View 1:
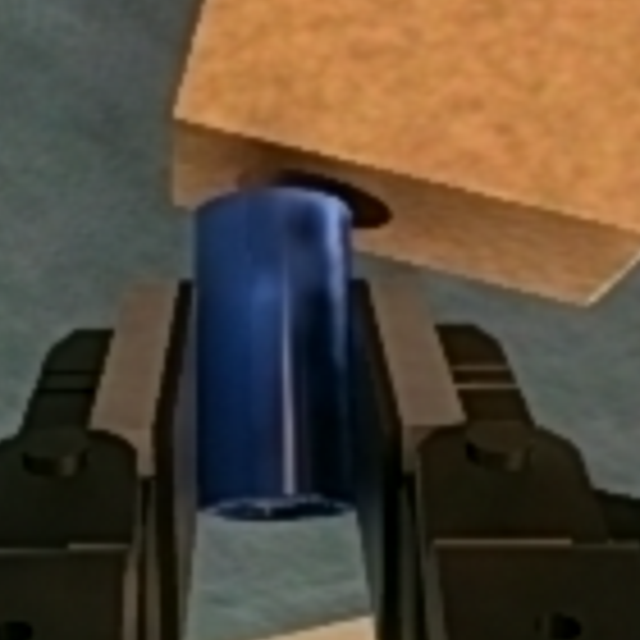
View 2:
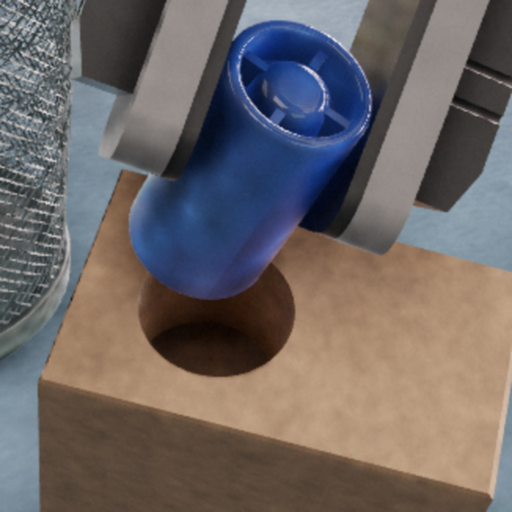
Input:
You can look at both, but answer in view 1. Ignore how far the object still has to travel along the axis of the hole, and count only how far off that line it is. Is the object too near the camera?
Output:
Yes

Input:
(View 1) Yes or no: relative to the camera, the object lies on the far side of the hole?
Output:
No

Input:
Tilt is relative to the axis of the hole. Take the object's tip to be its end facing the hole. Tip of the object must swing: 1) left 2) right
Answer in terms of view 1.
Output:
2

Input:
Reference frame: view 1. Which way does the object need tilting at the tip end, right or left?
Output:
Right

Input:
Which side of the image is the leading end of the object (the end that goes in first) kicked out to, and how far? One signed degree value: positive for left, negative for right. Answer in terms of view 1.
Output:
14.6°

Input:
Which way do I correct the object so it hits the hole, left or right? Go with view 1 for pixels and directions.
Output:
right
